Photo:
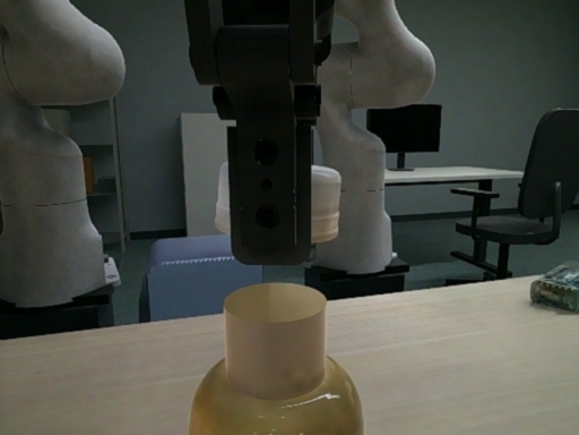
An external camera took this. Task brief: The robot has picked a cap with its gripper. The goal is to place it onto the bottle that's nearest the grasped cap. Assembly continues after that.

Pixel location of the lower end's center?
[276, 228]
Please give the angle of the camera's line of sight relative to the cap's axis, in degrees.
78
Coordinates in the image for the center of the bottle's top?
[275, 300]
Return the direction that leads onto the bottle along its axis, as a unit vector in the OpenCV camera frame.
[0.01, 0.98, 0.19]
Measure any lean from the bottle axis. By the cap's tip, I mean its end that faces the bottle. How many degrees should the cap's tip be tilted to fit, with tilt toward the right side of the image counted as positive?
5°
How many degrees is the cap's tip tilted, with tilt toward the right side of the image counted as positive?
-5°
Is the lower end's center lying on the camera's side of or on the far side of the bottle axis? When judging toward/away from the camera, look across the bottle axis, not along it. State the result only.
far side
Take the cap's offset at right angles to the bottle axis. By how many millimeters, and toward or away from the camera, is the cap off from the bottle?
1.6 mm away from the camera.
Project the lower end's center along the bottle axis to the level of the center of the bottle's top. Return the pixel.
[277, 298]
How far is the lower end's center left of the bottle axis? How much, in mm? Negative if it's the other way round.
-0.8
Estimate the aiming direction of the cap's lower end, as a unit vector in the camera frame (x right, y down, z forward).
[-0.08, 0.98, 0.18]
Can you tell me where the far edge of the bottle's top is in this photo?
[275, 282]
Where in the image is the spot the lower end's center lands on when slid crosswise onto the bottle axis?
[274, 229]
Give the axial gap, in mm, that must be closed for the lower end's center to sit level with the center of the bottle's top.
24.8 mm
